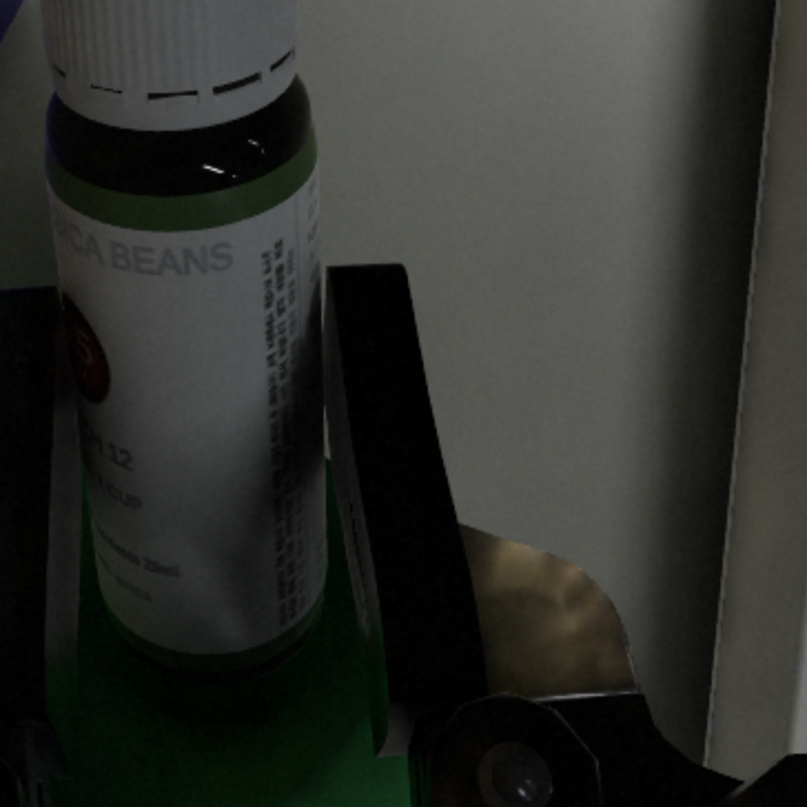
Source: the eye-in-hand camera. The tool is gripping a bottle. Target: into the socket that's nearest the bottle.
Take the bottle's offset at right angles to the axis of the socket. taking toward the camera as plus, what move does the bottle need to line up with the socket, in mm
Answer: -2 mm
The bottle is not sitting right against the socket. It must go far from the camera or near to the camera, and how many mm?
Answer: Far from the camera, by 2 mm.
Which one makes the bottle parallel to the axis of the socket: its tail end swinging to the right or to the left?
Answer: right
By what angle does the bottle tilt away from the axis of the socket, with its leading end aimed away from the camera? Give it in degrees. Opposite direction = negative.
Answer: -2
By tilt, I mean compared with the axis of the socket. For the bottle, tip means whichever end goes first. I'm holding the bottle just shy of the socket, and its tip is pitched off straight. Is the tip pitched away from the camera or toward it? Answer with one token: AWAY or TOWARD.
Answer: TOWARD
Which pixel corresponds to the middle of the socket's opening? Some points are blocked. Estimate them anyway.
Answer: (216, 620)
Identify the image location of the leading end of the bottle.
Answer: (215, 604)
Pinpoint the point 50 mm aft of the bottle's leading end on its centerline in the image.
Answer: (185, 218)
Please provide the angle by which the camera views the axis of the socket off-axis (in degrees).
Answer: 38 degrees
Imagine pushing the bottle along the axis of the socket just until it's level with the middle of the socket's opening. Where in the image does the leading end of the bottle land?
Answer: (213, 633)
